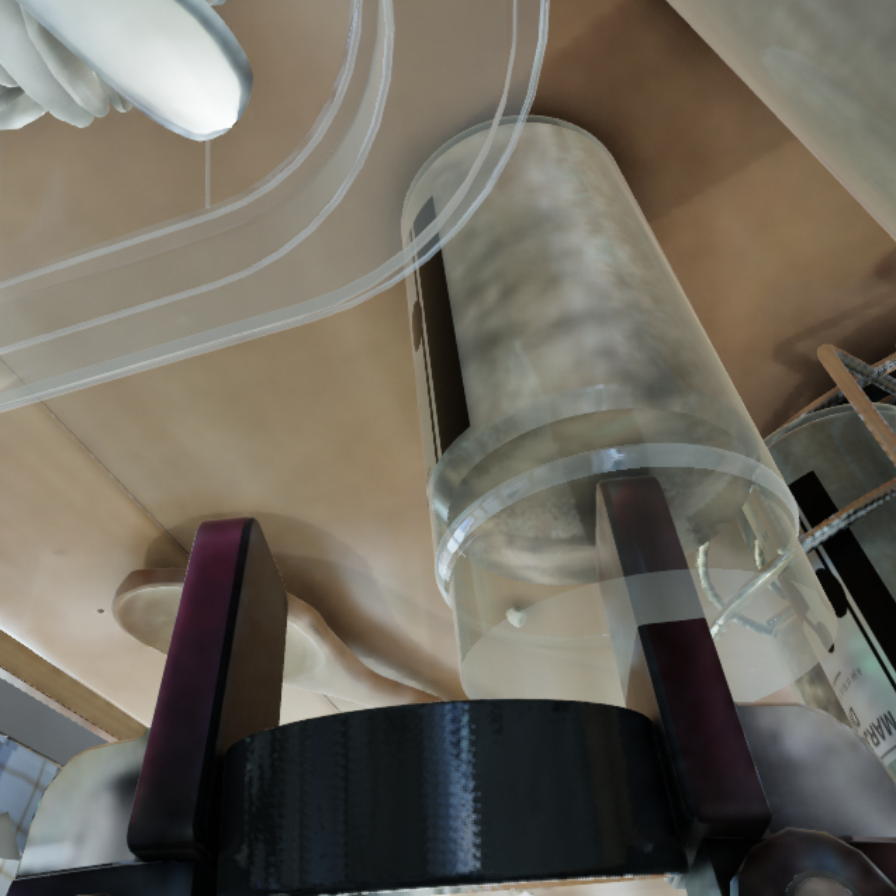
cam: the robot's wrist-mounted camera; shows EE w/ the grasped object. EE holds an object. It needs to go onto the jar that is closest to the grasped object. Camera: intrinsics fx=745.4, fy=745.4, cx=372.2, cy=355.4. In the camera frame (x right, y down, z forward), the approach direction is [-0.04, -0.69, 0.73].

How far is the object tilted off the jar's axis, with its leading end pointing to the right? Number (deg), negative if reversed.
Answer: 1

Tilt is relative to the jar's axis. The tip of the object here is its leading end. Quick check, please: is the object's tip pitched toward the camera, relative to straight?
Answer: Yes

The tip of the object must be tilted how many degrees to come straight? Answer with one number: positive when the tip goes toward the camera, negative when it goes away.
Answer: -10°
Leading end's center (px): x=437, y=746
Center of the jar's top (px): x=642, y=666
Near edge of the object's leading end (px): x=395, y=703
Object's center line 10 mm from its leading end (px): x=447, y=860
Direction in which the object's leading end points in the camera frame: [-0.05, -0.80, 0.60]
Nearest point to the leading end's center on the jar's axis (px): x=658, y=719
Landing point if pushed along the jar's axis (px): x=432, y=694
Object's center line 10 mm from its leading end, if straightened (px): x=447, y=857
